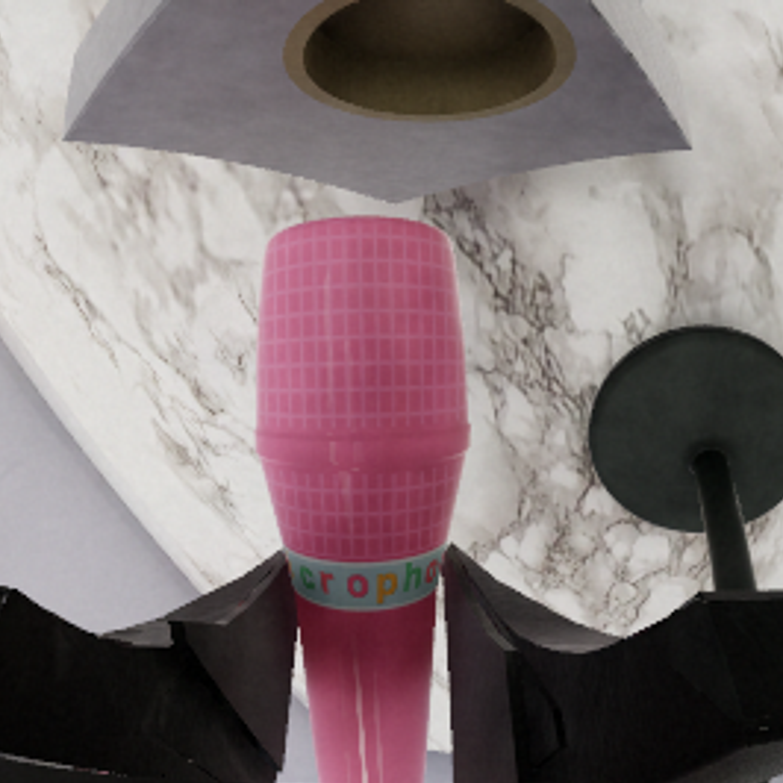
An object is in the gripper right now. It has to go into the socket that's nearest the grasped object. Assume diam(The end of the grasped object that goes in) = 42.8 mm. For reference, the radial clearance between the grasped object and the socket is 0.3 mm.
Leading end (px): (358, 233)
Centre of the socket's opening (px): (430, 61)
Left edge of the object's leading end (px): (270, 239)
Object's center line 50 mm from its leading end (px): (362, 455)
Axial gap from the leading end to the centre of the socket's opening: 25.9 mm
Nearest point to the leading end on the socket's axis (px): (437, 183)
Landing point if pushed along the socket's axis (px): (356, 132)
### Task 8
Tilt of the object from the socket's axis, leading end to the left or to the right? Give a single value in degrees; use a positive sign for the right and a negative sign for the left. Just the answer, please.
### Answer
0.5
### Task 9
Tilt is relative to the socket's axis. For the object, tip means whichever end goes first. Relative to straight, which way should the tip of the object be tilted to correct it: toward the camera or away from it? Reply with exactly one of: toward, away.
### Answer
away
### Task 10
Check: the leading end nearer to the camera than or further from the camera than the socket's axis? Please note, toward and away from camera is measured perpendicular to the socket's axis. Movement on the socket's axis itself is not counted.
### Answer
Further
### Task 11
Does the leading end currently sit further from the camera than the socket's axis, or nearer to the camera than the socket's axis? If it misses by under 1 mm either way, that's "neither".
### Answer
Further
